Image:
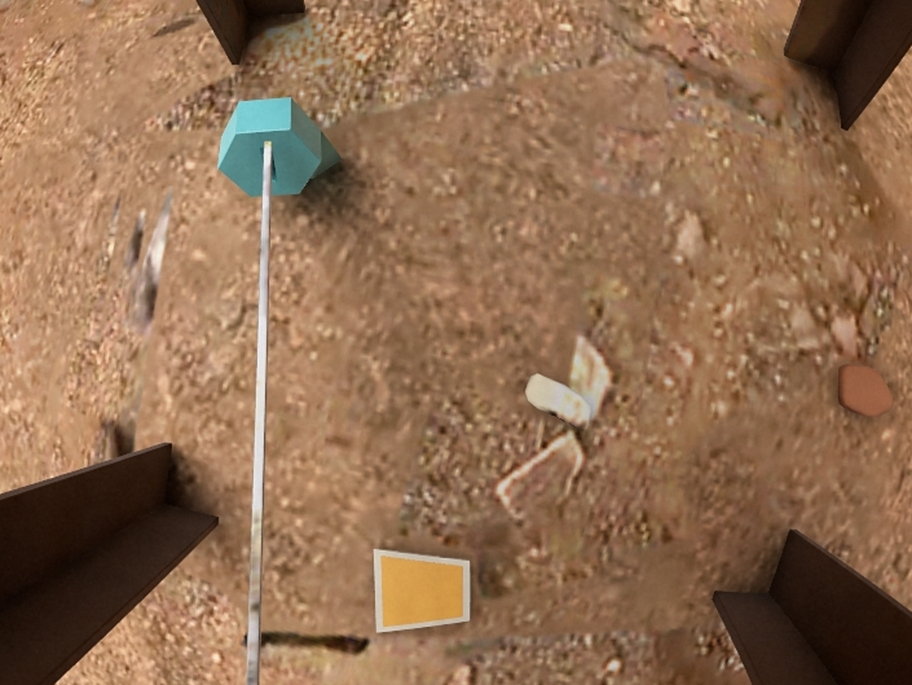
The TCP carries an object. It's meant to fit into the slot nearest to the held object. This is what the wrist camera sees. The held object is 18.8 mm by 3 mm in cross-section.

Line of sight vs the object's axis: 41 deg
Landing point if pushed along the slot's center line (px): (268, 145)
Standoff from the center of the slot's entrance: 8.5 mm
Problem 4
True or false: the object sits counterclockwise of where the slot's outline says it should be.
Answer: False.
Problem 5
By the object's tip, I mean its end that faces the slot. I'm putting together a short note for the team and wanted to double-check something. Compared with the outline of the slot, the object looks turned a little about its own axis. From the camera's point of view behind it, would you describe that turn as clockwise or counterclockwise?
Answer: Clockwise
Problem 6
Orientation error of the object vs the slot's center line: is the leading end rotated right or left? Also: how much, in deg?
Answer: Left, 1 deg
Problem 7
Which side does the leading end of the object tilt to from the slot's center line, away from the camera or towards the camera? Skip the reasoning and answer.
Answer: Away
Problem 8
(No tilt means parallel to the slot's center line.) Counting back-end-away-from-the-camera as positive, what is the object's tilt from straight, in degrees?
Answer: -2 degrees
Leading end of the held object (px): (268, 159)
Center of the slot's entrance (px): (268, 165)
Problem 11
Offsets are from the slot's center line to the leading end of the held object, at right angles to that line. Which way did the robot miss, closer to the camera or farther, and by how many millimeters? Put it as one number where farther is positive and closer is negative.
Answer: -11.4 mm
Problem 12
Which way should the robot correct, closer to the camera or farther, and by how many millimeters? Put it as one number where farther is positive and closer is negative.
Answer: +11.4 mm
